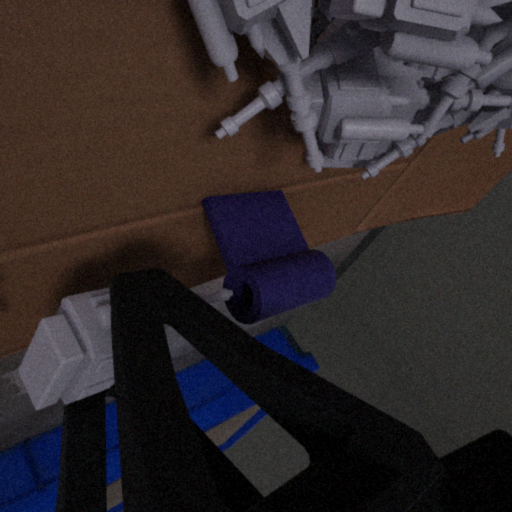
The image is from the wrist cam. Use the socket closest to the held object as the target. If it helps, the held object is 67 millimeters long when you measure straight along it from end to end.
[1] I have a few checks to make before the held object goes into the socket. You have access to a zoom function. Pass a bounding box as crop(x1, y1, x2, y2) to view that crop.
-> crop(160, 220, 260, 320)
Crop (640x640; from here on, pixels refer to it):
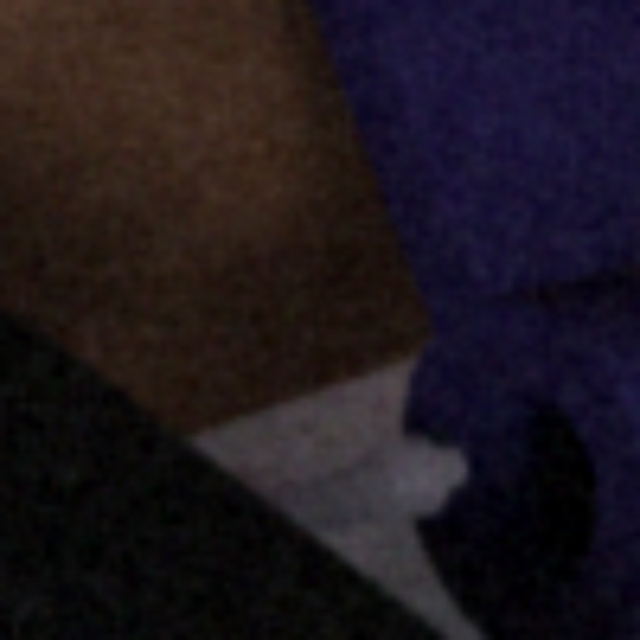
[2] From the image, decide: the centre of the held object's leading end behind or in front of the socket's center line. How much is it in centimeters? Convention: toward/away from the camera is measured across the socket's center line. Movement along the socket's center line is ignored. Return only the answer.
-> Behind, 0.27 cm
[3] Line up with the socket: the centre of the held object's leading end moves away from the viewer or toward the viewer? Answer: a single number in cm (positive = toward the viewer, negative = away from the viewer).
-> 0.27
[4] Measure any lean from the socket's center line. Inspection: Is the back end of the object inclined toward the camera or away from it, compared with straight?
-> The back end is inclined 5° toward the camera.
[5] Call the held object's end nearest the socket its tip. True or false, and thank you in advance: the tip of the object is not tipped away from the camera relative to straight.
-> False
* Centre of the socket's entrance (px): [521, 485]
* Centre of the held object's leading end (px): [452, 465]
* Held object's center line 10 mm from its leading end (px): [314, 505]
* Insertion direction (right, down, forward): [0.72, -0.16, 0.68]
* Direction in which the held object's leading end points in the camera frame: [0.66, -0.14, 0.74]
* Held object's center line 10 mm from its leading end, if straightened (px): [302, 507]
